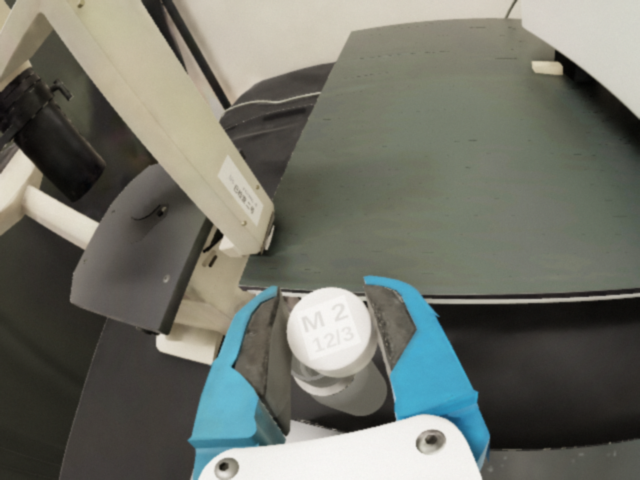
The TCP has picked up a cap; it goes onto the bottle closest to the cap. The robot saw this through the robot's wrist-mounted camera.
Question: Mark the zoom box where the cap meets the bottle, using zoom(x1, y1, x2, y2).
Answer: zoom(230, 210, 460, 440)
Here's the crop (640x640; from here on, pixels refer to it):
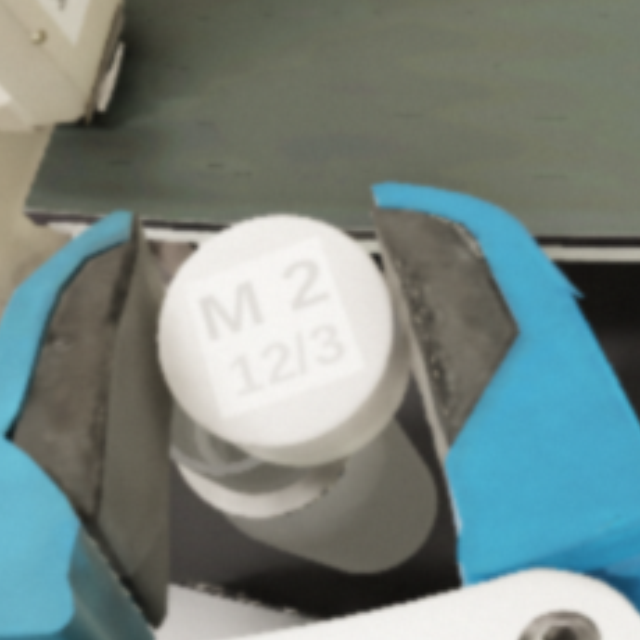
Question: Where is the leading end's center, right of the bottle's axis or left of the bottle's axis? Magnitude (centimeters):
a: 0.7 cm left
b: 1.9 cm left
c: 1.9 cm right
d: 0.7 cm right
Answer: c
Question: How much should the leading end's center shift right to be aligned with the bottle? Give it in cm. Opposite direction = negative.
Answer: -1.9
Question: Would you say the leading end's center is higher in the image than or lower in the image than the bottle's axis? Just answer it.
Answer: Higher
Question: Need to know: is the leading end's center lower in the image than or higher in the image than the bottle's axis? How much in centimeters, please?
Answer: Higher, 0.2 cm
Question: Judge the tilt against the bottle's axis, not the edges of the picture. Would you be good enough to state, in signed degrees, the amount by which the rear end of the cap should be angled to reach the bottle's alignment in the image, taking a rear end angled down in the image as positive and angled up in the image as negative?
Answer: -7°
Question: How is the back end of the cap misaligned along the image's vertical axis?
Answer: Tilted down
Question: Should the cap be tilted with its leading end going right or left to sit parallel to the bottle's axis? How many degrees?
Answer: Right, 3°
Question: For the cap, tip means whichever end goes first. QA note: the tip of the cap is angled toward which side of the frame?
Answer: Left
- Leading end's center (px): (302, 359)
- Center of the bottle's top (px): (223, 391)
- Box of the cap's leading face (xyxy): [198, 256, 411, 466]
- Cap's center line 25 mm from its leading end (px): (273, 329)
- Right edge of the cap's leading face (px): (410, 346)
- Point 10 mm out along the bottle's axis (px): (206, 377)
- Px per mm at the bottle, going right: 4.7
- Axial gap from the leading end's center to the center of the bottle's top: 0.8 cm
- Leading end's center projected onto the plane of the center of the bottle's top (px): (312, 371)
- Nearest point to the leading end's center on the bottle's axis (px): (209, 380)
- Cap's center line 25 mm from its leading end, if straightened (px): (264, 313)
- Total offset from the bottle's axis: 1.9 cm
